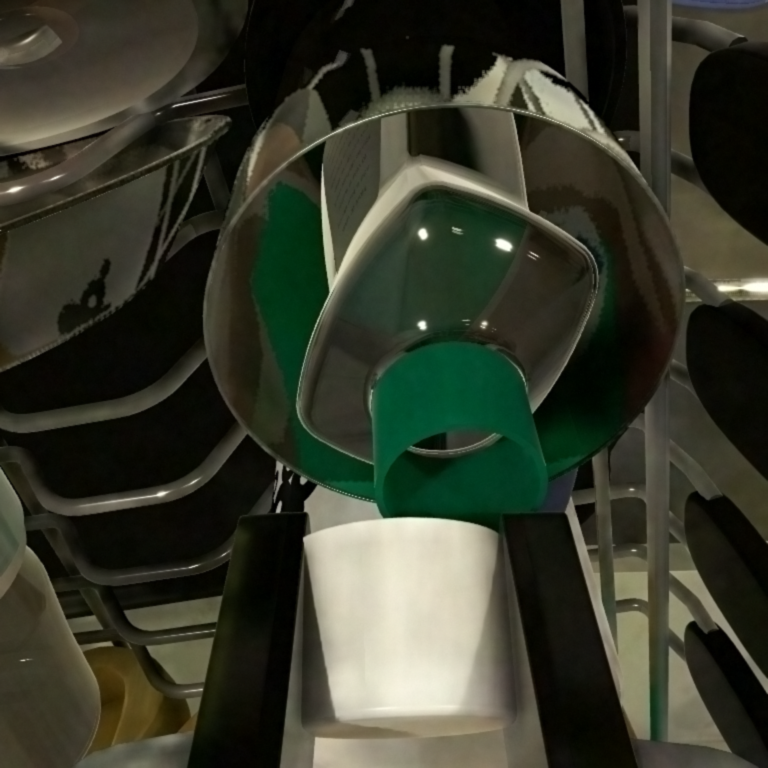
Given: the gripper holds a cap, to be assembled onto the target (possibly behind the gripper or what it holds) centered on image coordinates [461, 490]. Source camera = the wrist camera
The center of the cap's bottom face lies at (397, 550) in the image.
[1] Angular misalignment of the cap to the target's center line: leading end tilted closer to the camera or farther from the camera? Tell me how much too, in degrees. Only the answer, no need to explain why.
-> Closer, 26°
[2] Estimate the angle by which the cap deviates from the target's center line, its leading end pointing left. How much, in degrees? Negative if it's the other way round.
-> -2
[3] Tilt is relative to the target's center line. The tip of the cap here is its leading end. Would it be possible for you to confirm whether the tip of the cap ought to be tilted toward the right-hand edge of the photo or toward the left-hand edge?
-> It ought to be tilted toward the left-hand edge.
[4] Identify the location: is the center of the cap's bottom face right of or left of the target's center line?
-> Left
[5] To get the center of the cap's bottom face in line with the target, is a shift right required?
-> Yes
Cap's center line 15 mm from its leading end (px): (404, 696)
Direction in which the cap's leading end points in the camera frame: [-0.04, -0.89, 0.45]
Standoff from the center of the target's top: 9 mm
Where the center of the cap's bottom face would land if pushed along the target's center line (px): (394, 493)
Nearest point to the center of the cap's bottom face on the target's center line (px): (469, 547)
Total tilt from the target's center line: 26°
